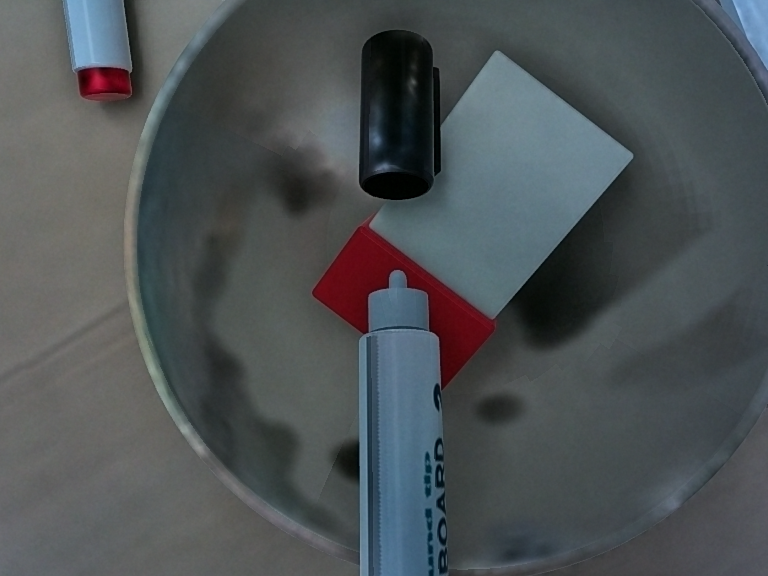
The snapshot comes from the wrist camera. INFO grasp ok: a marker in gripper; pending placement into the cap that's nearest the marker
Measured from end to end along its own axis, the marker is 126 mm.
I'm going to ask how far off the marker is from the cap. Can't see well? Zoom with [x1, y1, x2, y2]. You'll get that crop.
[110, 70, 570, 530]
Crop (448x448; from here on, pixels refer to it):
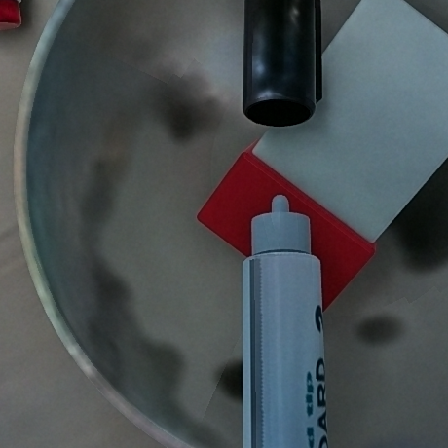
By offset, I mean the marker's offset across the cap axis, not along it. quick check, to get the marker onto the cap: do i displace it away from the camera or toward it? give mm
toward the camera, 1.8 mm
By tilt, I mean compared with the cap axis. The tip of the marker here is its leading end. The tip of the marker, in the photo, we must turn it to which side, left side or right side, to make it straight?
right
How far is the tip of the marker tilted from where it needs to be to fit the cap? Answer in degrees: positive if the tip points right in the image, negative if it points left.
-2°
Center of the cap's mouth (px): (278, 113)
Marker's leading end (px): (280, 195)
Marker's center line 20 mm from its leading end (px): (282, 295)
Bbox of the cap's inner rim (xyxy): [247, 100, 310, 126]
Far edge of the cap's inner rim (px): (278, 126)
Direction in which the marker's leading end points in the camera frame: [-0.02, -0.96, 0.29]
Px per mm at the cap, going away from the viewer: 2.0
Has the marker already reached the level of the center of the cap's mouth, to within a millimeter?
No
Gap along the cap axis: 16.6 mm
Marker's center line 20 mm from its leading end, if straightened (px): (279, 295)
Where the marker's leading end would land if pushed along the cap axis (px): (280, 117)
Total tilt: 2°
